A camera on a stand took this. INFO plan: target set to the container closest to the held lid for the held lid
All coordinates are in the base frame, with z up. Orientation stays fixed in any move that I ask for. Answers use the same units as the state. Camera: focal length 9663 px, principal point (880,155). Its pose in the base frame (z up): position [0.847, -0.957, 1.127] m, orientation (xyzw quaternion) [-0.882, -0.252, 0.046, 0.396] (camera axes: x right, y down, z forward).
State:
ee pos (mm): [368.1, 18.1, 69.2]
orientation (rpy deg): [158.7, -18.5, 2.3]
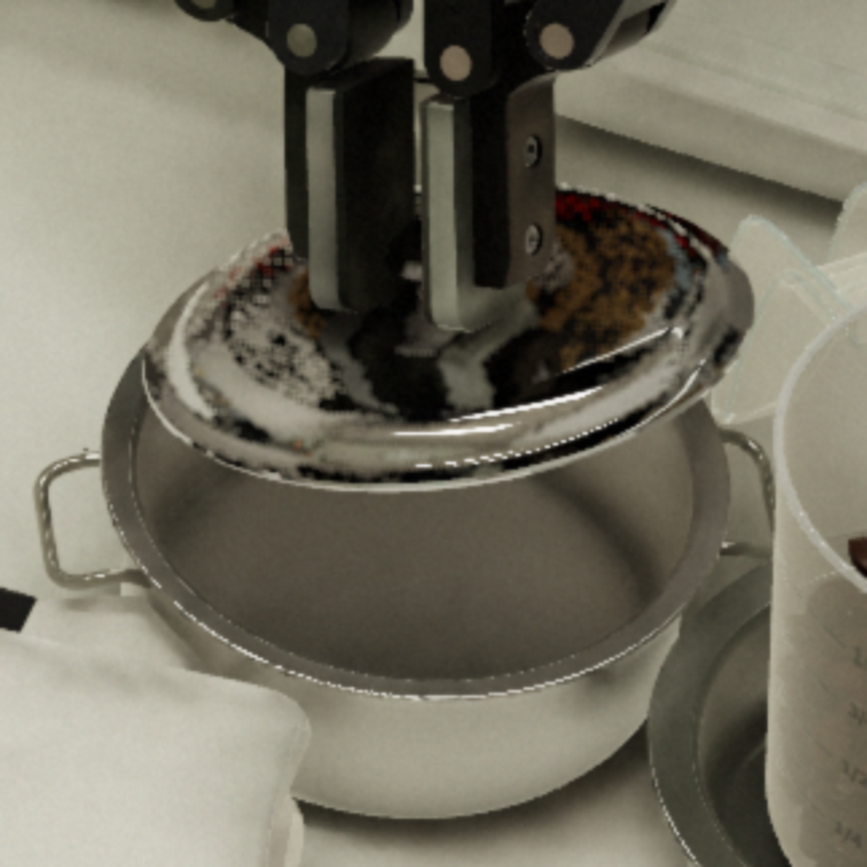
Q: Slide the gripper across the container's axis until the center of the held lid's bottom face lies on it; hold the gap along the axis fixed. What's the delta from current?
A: [1.4, -9.0, 0.0]
